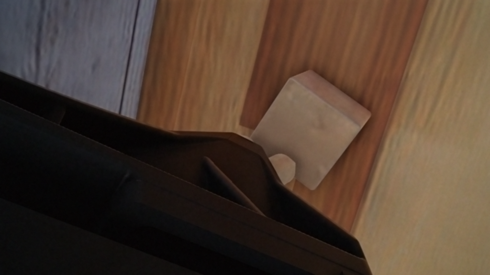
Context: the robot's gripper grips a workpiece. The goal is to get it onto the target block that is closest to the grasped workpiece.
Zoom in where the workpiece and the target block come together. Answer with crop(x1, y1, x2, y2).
crop(150, 0, 420, 270)
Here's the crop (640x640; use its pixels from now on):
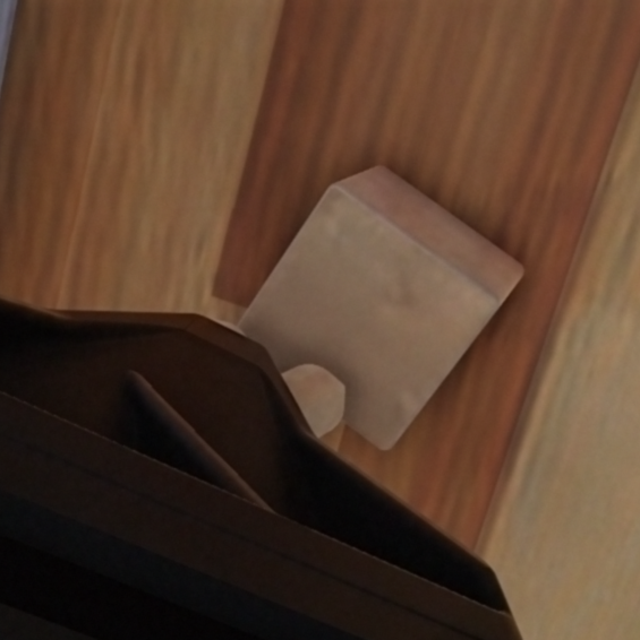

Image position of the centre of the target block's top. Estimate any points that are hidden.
(358, 321)

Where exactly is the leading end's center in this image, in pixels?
(252, 422)

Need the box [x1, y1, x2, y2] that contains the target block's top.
[227, 180, 502, 457]

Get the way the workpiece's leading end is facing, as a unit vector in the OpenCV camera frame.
[0.45, -0.16, 0.88]

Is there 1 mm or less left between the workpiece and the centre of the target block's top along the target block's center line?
No

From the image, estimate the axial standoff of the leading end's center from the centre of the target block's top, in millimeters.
11.8

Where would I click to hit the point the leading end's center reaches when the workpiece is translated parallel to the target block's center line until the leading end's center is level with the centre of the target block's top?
(278, 400)

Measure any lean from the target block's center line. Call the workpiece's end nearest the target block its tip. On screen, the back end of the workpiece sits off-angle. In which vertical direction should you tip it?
Down

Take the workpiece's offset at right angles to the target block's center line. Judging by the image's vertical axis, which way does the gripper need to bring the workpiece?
Up

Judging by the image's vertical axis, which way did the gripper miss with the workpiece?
Down

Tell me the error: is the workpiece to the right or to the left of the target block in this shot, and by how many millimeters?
To the left, 12.5 millimeters

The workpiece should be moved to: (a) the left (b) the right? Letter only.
b

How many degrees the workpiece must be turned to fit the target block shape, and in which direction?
16° clockwise

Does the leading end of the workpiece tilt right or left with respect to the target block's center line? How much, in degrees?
6° right

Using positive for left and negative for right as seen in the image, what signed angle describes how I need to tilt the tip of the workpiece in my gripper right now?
6°
